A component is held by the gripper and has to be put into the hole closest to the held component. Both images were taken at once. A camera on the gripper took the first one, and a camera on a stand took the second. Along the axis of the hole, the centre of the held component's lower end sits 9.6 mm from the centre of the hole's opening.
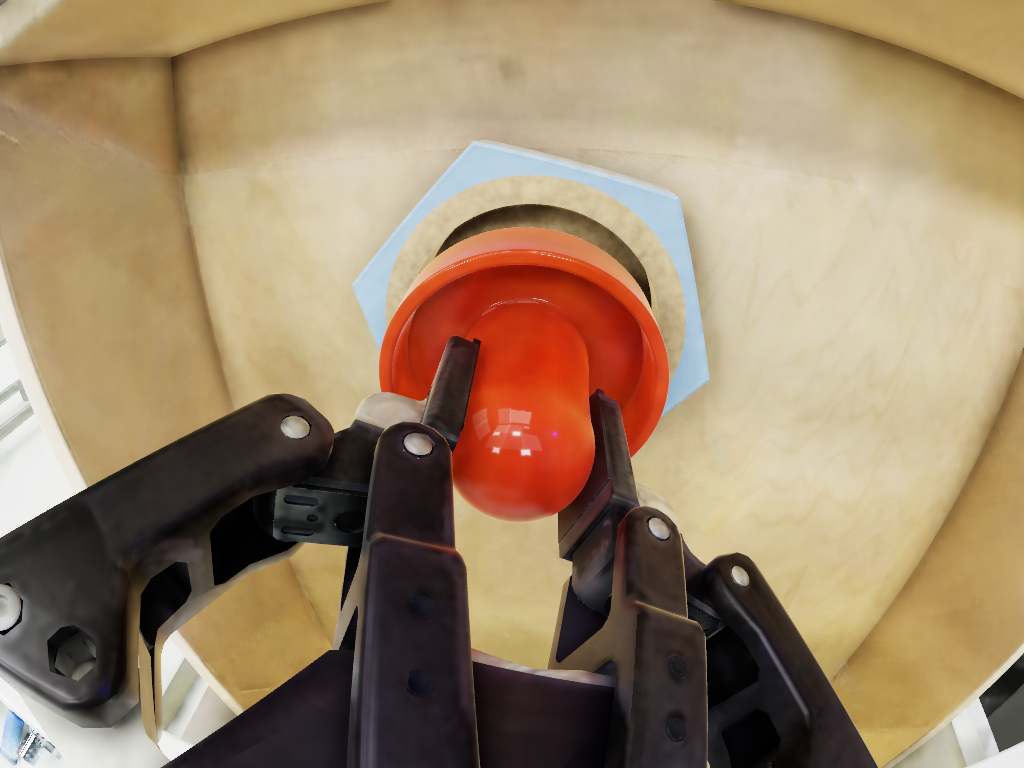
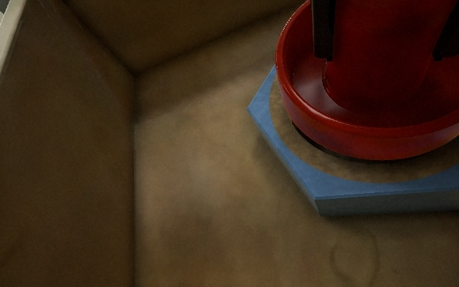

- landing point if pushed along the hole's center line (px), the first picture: (528, 340)
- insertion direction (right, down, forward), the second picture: [0.35, 0.47, 0.81]
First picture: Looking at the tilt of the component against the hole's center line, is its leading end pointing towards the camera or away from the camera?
towards
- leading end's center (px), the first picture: (525, 353)
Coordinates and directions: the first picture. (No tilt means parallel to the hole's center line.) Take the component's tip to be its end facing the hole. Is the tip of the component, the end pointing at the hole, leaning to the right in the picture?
No
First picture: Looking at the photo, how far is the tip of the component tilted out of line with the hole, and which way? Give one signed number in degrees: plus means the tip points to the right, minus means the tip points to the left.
-4°
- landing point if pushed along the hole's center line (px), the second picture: (370, 91)
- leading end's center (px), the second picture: (371, 77)
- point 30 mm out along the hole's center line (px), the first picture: (522, 377)
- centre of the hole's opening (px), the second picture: (370, 85)
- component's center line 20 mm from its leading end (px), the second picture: (380, 42)
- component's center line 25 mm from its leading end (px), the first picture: (521, 405)
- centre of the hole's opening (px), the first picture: (532, 331)
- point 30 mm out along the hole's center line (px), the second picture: (373, 33)
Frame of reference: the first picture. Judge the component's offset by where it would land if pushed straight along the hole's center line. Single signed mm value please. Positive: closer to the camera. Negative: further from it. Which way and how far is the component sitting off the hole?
-3
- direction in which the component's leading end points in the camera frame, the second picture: [0.28, 0.42, 0.86]
